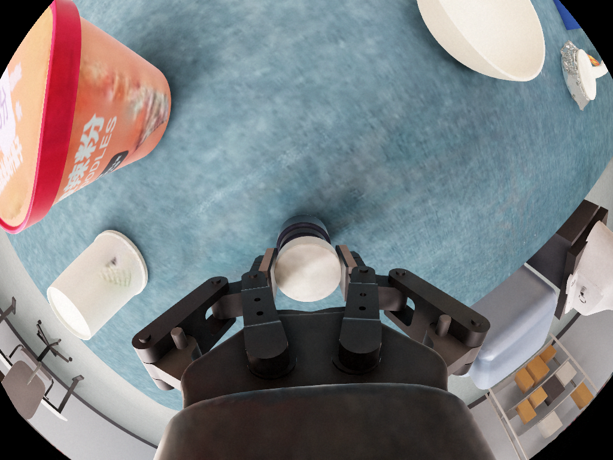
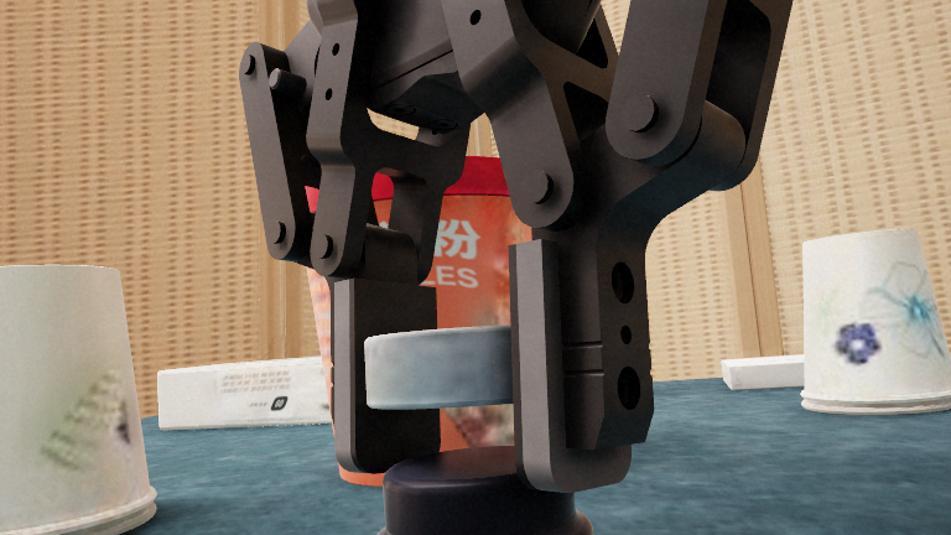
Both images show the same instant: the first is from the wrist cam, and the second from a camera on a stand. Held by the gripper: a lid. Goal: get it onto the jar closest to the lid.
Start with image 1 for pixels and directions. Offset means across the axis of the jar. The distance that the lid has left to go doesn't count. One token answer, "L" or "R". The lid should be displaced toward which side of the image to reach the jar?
L

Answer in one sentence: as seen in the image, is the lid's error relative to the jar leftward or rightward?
Its error is rightward.

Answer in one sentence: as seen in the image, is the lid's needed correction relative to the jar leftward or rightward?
Its needed correction is leftward.

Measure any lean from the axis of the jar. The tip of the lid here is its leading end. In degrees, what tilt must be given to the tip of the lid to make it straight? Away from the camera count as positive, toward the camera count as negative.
-2.7°
